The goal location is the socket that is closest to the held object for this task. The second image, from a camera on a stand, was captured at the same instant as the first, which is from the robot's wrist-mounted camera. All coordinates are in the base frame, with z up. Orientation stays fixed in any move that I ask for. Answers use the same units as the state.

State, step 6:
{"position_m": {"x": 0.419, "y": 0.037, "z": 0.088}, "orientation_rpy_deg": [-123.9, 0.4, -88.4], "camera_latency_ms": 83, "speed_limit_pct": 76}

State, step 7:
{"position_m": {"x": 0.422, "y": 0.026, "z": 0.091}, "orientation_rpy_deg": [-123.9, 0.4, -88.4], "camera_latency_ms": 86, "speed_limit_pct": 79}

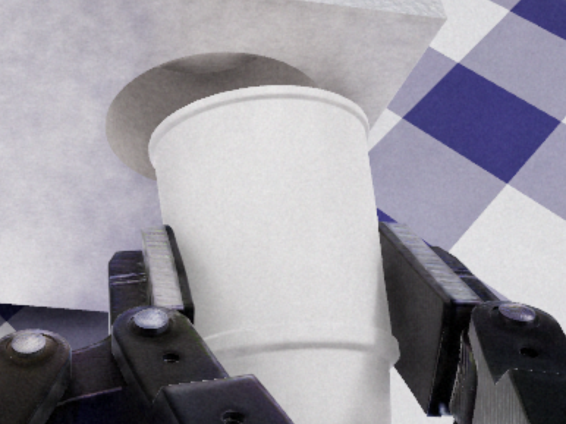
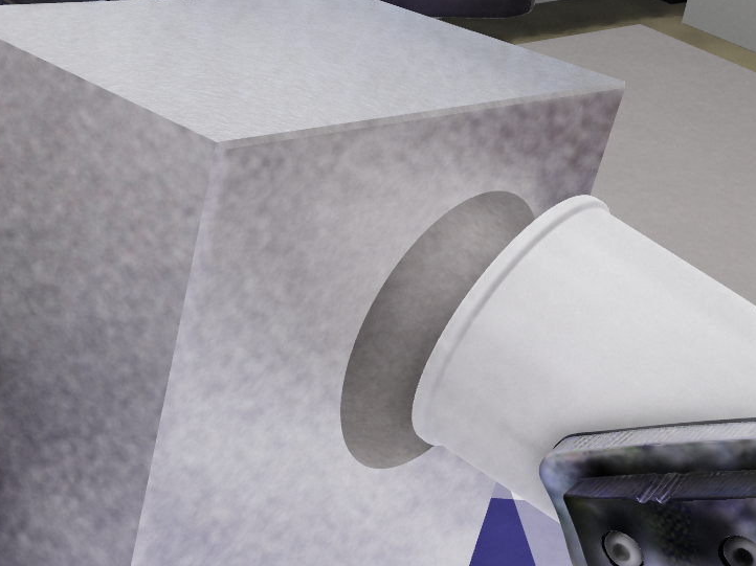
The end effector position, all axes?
{"x": 0.422, "y": 0.026, "z": 0.091}
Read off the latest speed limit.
79%
